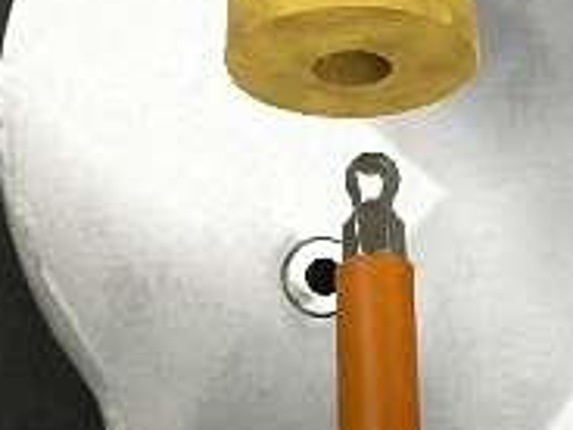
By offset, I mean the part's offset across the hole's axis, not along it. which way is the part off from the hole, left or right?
right
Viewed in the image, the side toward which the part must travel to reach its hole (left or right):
Left
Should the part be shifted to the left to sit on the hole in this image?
Yes
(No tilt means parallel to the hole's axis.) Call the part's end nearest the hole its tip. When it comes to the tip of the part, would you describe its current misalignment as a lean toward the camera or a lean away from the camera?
Away
